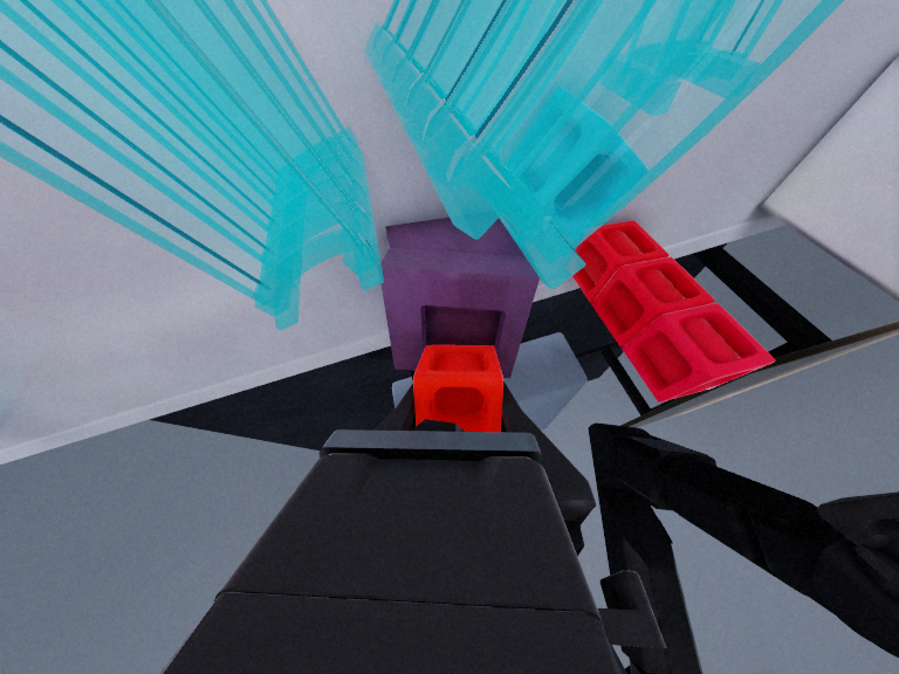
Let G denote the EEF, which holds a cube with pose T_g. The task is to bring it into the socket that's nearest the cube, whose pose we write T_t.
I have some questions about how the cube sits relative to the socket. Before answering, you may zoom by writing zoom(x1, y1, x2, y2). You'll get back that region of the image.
zoom(370, 290, 590, 510)
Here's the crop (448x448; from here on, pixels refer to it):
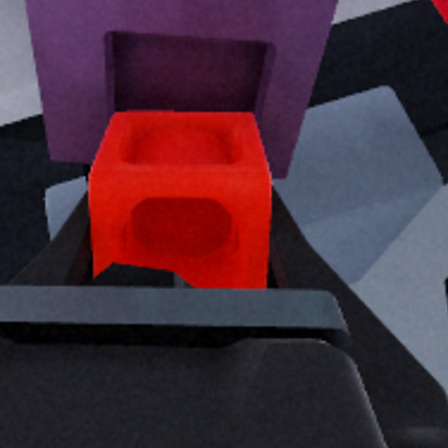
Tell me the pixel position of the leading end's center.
[183, 173]
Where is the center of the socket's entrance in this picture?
[184, 101]
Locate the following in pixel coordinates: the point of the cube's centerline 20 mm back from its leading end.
[181, 205]
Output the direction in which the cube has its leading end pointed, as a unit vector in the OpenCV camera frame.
[0.06, -0.33, 0.94]
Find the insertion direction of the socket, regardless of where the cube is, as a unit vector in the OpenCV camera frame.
[0.08, -0.66, 0.74]
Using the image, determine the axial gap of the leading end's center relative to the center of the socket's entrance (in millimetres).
9.7 mm
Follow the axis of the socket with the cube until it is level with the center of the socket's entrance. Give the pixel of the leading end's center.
[184, 151]
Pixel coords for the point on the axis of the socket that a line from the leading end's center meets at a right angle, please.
[183, 123]
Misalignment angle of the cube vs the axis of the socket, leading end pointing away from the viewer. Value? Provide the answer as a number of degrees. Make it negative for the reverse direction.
23
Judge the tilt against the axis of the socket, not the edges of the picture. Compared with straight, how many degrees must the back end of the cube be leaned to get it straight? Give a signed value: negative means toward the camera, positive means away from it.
+23°
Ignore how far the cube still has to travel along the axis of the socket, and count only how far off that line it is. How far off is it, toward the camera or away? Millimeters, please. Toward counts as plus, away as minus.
-23.0 mm
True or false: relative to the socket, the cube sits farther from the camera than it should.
True
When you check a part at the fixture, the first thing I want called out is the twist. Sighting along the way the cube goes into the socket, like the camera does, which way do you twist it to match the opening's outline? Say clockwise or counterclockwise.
clockwise
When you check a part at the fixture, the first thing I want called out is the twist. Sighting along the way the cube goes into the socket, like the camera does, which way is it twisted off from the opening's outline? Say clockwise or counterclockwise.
counterclockwise
